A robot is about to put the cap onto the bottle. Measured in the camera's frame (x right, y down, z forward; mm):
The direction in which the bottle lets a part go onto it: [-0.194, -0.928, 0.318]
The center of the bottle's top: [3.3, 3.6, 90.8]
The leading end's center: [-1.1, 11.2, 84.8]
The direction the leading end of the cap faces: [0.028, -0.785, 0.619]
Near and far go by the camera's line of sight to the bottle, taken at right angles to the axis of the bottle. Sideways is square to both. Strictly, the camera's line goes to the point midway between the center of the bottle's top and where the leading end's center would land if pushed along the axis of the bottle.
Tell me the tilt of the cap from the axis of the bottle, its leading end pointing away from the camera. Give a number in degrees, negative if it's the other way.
20

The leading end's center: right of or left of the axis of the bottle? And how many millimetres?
left, 5.8 mm

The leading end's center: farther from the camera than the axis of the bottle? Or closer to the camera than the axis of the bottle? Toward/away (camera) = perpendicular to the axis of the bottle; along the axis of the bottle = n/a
closer

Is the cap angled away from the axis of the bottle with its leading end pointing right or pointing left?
right
